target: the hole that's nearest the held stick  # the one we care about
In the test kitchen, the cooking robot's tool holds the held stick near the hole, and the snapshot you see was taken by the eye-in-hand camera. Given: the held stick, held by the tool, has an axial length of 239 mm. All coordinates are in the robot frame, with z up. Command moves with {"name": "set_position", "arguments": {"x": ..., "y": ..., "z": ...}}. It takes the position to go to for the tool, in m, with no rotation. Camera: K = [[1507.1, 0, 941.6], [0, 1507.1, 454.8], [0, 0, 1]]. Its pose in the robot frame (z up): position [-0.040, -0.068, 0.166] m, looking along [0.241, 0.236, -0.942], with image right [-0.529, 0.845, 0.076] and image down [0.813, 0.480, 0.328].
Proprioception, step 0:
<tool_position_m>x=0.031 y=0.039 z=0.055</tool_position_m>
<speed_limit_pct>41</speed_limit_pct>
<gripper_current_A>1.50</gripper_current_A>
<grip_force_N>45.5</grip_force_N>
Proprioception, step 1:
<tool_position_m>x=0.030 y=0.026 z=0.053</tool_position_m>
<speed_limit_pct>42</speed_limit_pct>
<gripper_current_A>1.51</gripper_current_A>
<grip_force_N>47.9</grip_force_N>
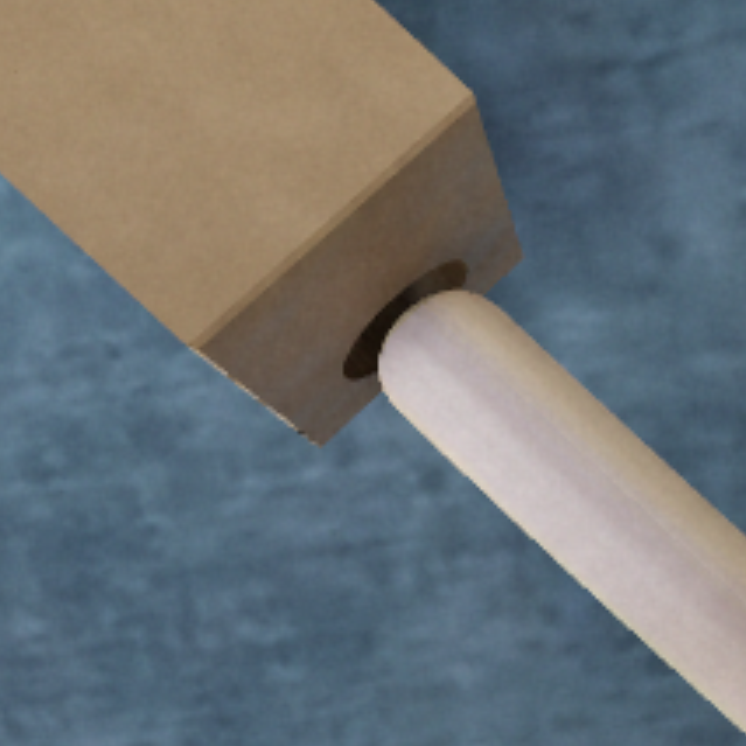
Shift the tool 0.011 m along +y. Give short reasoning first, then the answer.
Now at x=0.030 y=0.026 z=0.053
Move by x=0.000 y=0.011 z=0.000
x: 0.030 + 0.000 = 0.030
y: 0.026 + 0.011 = 0.037
z: 0.053 + 0.000 = 0.053
So: {"name": "set_position", "arguments": {"x": 0.030, "y": 0.037, "z": 0.053}}
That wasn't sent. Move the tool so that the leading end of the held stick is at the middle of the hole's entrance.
{"name": "set_position", "arguments": {"x": 0.030, "y": 0.025, "z": 0.052}}
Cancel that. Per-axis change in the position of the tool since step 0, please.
x=-0.001 y=-0.013 z=-0.002
